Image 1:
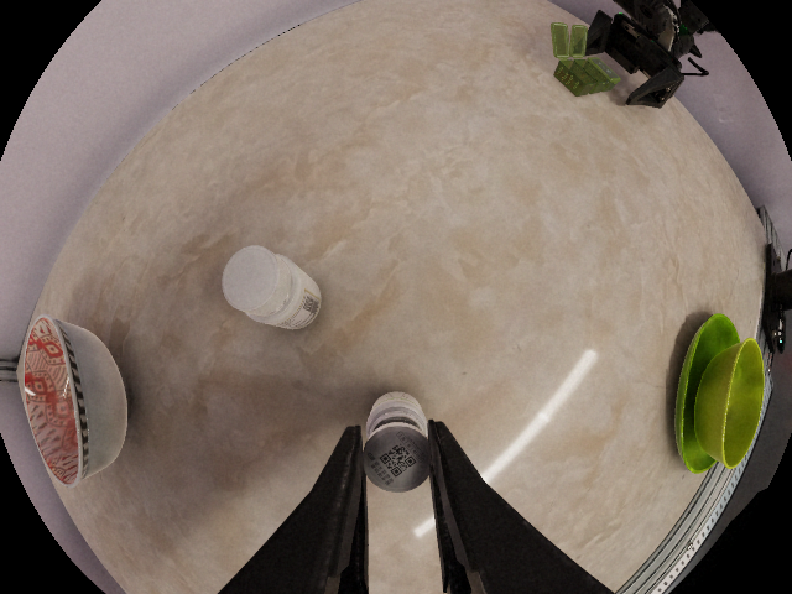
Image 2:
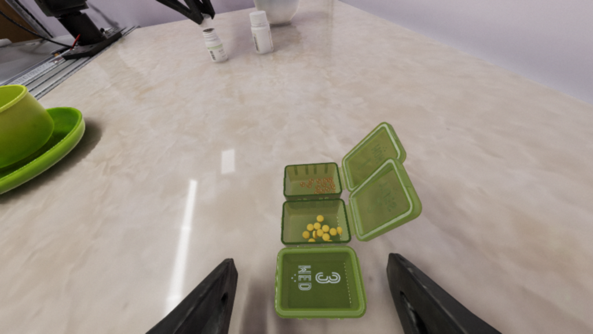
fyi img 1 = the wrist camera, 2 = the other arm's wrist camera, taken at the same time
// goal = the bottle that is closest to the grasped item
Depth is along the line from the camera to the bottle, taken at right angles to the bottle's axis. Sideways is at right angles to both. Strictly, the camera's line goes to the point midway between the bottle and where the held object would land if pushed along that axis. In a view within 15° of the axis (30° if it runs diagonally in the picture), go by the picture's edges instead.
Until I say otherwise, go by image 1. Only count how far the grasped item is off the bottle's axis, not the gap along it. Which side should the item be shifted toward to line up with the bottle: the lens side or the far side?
the lens side
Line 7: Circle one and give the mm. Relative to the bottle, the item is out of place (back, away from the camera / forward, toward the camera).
Back, away from the camera, 3 mm
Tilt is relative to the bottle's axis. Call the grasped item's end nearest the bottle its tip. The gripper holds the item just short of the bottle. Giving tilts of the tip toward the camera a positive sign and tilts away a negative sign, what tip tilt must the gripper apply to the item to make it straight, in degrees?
+10.4°
